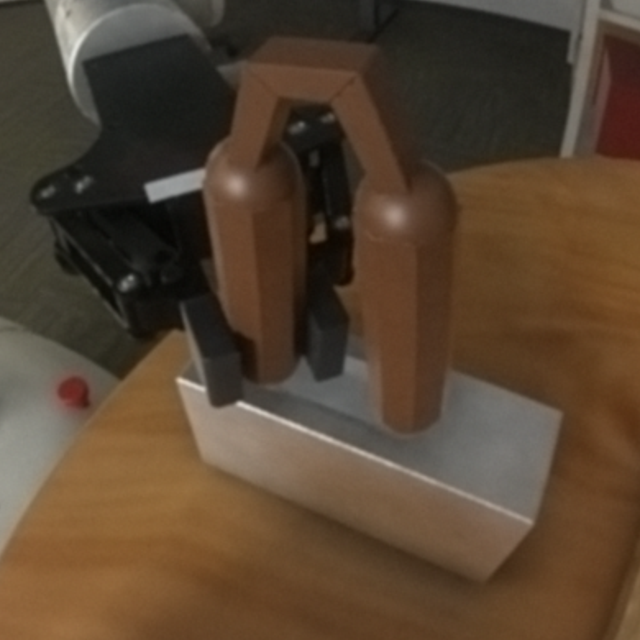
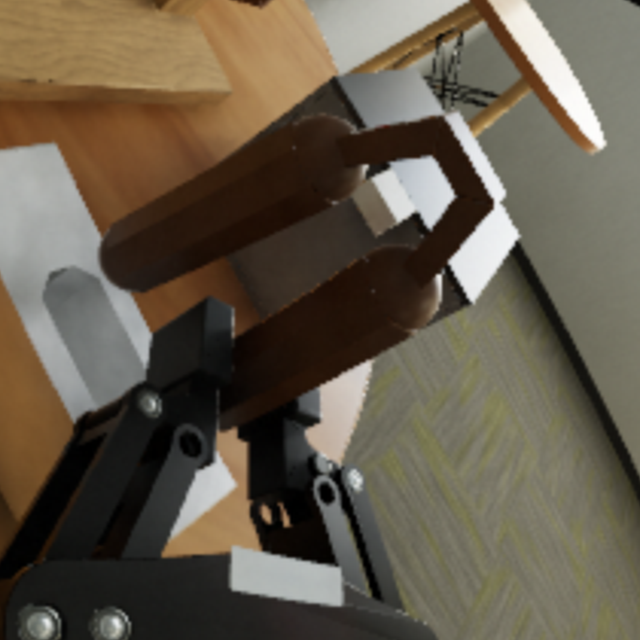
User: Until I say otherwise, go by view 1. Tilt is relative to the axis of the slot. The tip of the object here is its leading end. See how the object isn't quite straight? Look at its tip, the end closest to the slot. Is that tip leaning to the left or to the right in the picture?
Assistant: Right
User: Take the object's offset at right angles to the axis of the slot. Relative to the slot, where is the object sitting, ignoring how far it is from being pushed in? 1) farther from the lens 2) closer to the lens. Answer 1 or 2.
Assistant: 2
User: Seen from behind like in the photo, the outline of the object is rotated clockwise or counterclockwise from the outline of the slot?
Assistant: counterclockwise
